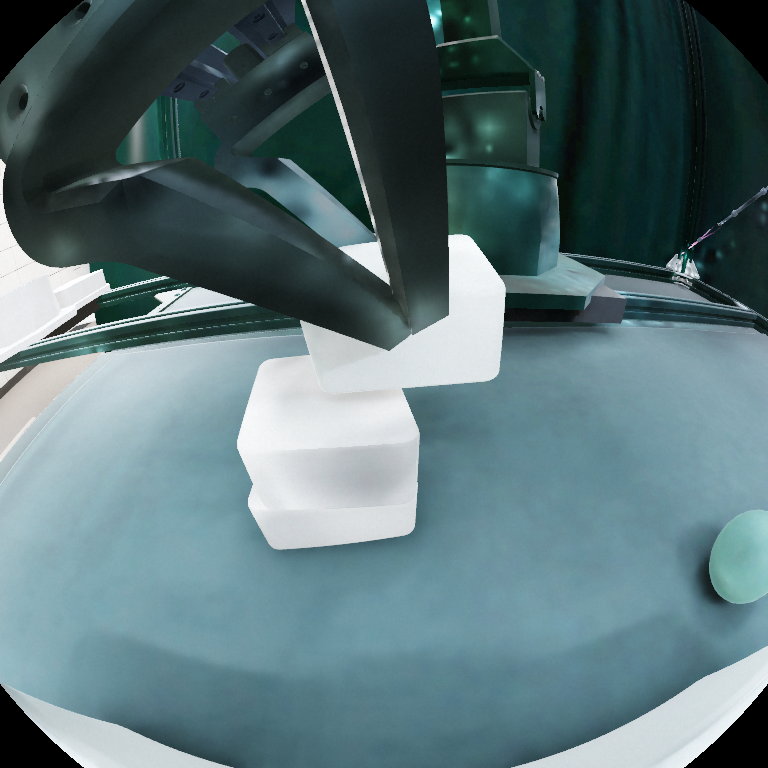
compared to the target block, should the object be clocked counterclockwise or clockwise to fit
counterclockwise
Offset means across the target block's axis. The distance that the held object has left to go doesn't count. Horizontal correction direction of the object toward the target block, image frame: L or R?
L
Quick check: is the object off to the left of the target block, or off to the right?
It's off to the right.
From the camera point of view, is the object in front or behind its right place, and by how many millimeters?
Behind, 10 mm
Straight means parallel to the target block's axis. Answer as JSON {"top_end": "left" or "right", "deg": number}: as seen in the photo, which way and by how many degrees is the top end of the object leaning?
{"top_end": "left", "deg": 5}
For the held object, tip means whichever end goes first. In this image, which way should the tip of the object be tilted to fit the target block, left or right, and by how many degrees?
Left, 5 degrees
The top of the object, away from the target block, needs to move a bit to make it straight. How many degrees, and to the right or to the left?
5° to the right
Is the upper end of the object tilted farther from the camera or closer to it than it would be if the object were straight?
closer
